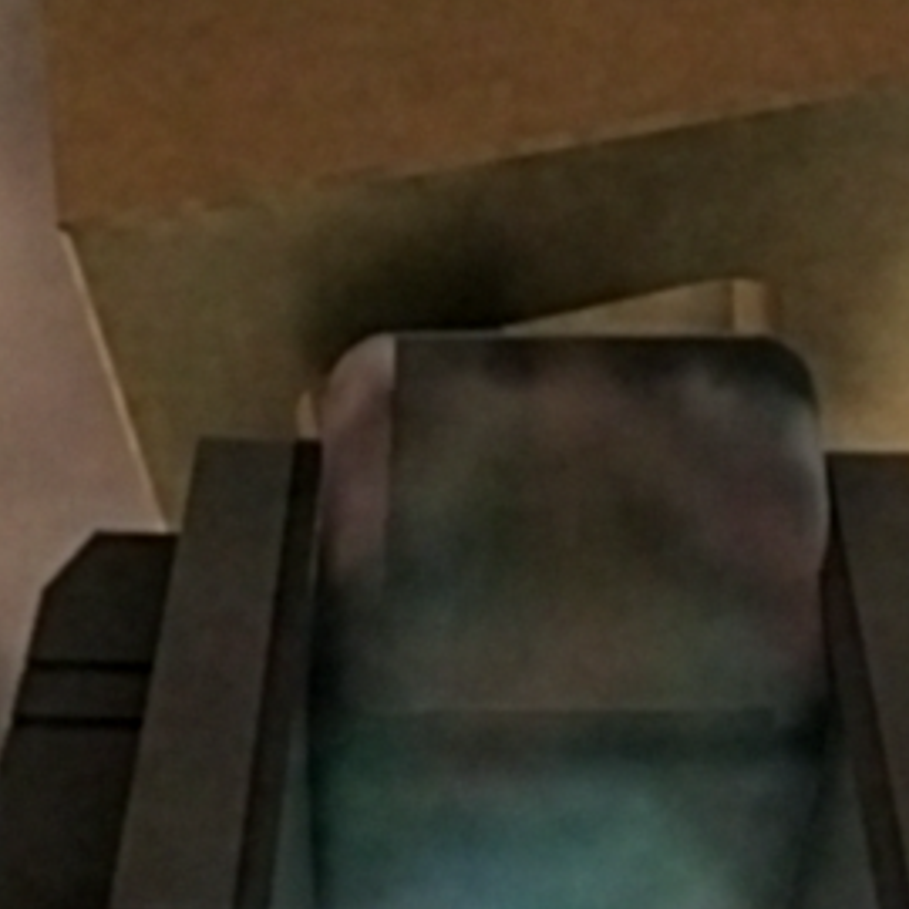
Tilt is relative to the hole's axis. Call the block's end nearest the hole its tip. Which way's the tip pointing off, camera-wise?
Away from the camera.
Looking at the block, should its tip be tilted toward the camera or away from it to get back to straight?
toward
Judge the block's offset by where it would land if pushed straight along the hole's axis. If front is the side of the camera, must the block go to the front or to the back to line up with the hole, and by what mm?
To the back, 8 mm.
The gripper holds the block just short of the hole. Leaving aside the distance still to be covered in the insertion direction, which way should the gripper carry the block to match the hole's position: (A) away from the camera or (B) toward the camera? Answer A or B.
A
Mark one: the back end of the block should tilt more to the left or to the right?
right
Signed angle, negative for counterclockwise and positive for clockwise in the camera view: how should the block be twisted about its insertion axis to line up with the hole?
-8°
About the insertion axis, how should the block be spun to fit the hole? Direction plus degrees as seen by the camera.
CCW 8°
